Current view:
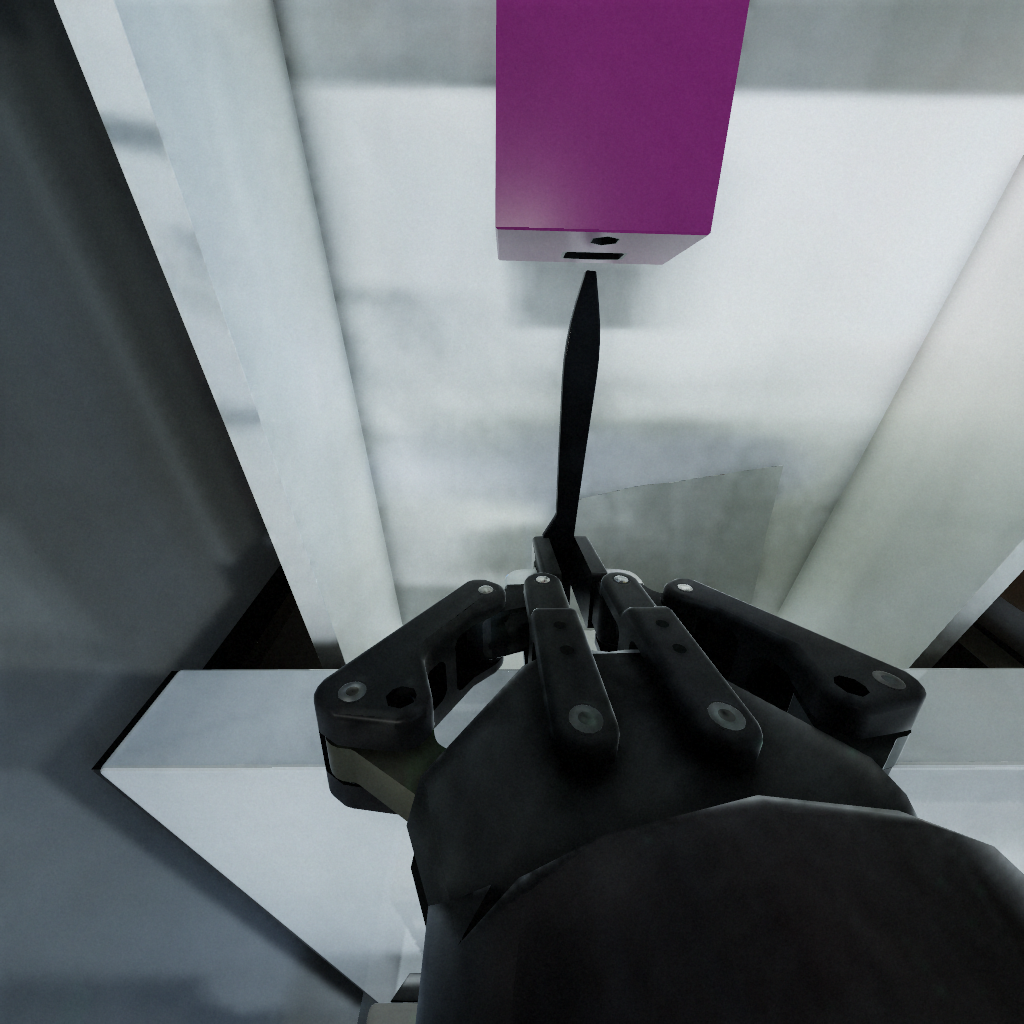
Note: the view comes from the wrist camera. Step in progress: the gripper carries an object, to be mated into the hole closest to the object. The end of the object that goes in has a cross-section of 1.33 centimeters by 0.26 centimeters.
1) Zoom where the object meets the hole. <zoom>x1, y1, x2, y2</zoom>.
<zoom>500, 210, 680, 390</zoom>
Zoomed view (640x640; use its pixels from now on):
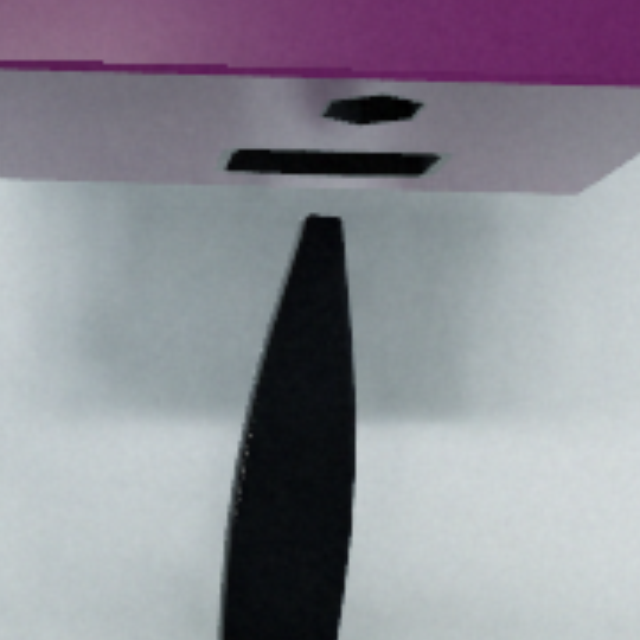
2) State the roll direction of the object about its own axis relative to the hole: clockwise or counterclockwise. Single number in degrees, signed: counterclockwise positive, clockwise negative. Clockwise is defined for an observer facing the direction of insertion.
-13
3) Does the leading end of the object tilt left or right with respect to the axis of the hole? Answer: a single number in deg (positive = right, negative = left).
1
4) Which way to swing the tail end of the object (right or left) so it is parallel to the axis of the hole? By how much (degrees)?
right, 1°
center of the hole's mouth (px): [330, 163]
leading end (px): [321, 217]
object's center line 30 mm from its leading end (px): [289, 550]
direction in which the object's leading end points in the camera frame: [0.04, -0.94, -0.33]
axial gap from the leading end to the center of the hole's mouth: 4.3 mm
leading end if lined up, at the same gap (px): [325, 216]
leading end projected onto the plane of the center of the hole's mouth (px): [325, 164]
